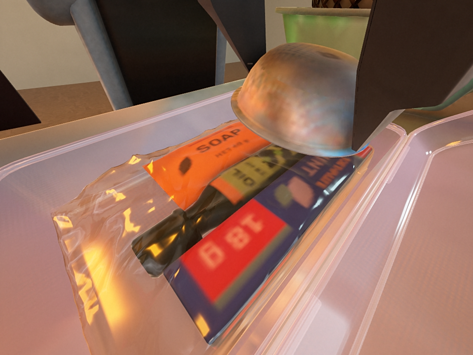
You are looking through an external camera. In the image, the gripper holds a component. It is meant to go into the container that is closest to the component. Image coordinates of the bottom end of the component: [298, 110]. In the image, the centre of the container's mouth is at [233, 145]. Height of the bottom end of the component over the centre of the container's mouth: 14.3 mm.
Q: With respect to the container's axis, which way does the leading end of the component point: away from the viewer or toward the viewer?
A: away
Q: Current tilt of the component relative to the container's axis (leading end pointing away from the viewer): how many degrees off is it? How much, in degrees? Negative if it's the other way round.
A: 3
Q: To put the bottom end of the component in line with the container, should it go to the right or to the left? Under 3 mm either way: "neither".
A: left
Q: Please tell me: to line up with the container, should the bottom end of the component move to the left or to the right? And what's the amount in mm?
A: left, 26.2 mm
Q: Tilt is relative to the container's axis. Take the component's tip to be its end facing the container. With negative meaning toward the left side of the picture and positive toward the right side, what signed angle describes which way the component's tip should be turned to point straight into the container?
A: +8°
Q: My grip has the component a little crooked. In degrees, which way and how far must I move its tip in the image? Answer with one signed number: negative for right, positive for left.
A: -8°
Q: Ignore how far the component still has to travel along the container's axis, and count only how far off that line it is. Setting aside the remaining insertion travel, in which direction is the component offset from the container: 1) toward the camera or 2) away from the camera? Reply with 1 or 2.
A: 2
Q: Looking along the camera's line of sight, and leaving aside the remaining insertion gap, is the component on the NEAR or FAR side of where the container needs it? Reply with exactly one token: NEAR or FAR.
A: FAR
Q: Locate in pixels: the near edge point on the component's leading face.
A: [303, 154]
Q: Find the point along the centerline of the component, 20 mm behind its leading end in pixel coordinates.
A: [322, 55]
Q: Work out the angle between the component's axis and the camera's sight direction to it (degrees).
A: 66 deg
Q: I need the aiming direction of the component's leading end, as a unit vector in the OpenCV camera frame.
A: [-0.14, 0.66, 0.74]
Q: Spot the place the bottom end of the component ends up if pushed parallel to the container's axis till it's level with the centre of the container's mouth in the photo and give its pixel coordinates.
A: [291, 140]
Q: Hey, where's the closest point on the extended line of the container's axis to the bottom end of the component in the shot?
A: [233, 115]
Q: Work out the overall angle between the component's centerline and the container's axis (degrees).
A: 9 deg
